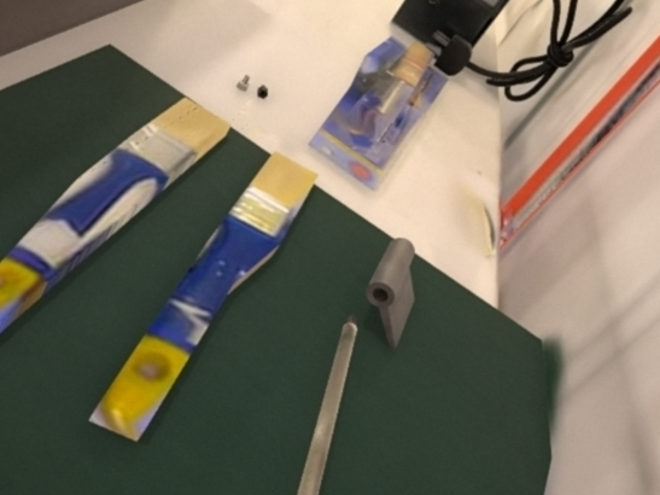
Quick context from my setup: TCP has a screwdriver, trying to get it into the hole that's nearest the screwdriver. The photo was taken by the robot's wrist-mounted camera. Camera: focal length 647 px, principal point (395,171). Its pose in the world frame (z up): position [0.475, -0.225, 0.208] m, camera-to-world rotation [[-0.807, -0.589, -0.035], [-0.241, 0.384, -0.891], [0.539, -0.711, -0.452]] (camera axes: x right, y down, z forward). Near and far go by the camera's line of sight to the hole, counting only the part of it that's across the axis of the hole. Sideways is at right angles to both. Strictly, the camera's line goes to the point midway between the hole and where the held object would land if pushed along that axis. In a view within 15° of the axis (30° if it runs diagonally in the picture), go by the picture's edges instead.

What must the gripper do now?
Tilt the screwdriver's back end 8° to the left and 8° further from the camera, pivoting on its leading end. Move the screwdriver 6.9 mm to the right and 4.1 mm nearer to the camera. Then slide it straight in.
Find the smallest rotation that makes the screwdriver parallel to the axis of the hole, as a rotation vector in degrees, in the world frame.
[-9, 0, -6]
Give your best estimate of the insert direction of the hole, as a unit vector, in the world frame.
[0.00, -1.00, 0.00]
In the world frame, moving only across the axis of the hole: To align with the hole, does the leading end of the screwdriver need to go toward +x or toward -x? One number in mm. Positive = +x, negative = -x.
-6.0
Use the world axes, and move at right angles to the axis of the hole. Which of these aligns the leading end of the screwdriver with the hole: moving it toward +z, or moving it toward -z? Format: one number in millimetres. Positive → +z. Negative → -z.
+5.3
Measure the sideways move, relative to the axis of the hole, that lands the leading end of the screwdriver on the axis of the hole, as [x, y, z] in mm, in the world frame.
[-6.0, 0.0, 5.3]
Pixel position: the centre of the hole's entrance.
(380,294)
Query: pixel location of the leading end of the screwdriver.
(353,316)
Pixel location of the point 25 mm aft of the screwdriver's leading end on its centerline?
(345,348)
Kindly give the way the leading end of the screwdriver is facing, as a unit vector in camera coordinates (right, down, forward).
[0.06, -0.33, 0.94]
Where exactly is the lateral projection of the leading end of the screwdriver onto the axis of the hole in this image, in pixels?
(370,316)
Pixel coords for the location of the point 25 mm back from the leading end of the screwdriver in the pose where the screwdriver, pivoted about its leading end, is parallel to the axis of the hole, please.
(335,351)
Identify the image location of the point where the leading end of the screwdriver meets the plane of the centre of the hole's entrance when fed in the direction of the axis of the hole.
(364,294)
